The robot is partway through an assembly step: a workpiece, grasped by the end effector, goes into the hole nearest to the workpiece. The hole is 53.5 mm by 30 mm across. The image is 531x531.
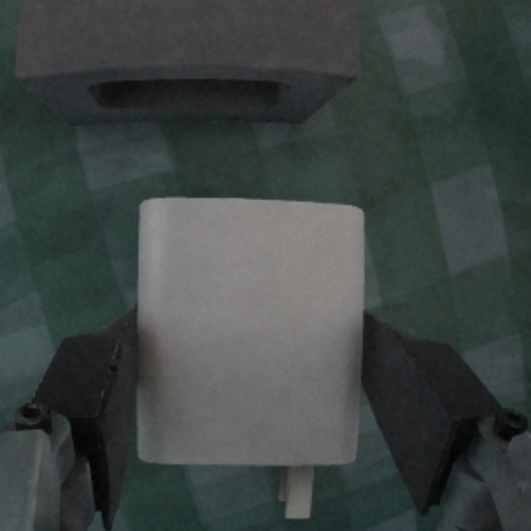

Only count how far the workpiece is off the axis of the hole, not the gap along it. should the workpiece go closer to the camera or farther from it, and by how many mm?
farther from the camera, 16 mm
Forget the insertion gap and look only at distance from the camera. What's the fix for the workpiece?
Move it away from the camera.
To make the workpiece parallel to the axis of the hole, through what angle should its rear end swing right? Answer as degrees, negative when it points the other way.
+1
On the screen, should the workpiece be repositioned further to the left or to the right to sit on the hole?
It should be repositioned further to the left.
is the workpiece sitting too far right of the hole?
yes
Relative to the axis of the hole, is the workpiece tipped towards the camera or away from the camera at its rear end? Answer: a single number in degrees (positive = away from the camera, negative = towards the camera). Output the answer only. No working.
-10
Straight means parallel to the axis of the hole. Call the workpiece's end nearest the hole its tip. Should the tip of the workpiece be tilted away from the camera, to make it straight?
No
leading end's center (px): [250, 212]
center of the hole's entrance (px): [189, 94]
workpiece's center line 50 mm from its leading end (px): [246, 414]
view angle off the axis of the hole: 74°
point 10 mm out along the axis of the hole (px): [189, 127]
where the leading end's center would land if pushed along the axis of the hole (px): [249, 77]
